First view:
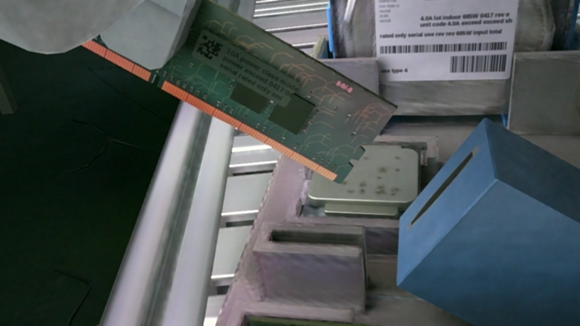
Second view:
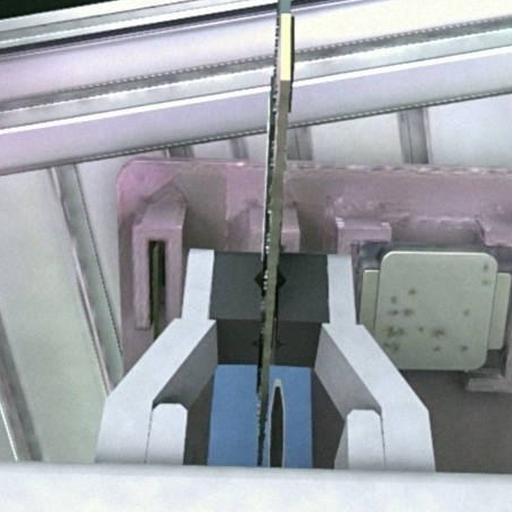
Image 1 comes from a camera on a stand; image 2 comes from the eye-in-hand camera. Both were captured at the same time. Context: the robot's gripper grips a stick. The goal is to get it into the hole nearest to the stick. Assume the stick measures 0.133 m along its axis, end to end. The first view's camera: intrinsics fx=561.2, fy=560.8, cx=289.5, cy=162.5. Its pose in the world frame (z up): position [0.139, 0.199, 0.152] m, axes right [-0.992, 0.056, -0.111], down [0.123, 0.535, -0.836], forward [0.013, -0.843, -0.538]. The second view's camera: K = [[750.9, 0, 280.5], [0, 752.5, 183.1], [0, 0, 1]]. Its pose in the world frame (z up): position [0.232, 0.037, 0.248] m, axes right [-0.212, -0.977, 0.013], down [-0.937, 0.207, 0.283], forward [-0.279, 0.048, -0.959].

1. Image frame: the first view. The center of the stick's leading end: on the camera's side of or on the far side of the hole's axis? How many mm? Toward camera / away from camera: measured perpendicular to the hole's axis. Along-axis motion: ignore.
camera's side, 6.6 mm

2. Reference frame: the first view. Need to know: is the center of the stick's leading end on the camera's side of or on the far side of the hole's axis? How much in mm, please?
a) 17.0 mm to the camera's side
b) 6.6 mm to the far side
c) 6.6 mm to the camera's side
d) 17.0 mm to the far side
c

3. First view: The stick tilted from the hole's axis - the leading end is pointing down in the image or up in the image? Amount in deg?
down, 1.2 degrees

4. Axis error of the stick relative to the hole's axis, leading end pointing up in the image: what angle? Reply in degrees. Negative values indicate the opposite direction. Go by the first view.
-1.2

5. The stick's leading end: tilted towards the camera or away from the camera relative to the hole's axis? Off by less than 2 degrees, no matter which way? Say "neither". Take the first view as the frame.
neither
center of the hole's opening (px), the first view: [440, 190]
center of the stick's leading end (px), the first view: [367, 147]
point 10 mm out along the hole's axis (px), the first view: [411, 175]
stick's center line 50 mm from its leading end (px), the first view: [209, 59]
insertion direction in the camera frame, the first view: [0.88, 0.46, 0.10]
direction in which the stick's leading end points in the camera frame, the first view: [0.87, 0.48, 0.11]
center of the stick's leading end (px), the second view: [261, 409]
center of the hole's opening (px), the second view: [276, 434]
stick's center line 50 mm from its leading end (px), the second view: [266, 316]
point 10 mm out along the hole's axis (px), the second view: [277, 420]
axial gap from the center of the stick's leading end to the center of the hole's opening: 27.0 mm
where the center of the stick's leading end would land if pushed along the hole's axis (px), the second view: [259, 448]
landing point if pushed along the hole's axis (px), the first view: [449, 191]
